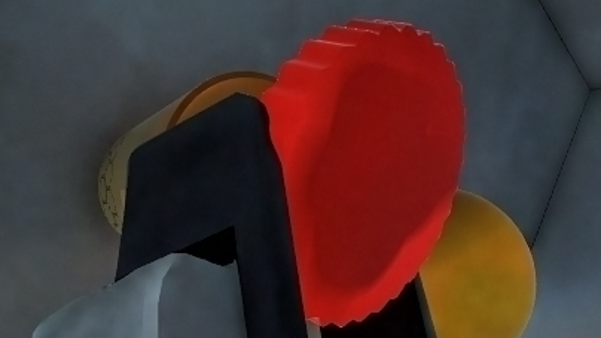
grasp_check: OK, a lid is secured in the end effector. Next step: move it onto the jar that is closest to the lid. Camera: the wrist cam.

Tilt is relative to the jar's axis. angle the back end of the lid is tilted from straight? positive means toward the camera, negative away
-8°

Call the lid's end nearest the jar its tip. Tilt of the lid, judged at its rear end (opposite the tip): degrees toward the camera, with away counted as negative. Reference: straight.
-8°

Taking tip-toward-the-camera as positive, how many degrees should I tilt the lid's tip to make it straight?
-8 degrees

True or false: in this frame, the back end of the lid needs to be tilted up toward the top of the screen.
True

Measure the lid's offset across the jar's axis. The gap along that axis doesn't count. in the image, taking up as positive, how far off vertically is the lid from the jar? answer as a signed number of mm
-1.6 mm

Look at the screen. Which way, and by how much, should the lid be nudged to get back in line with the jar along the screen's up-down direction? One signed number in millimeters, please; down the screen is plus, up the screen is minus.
-1.6 mm

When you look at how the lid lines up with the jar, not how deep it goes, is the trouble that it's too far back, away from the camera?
No

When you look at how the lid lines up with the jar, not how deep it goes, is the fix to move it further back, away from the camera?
Yes
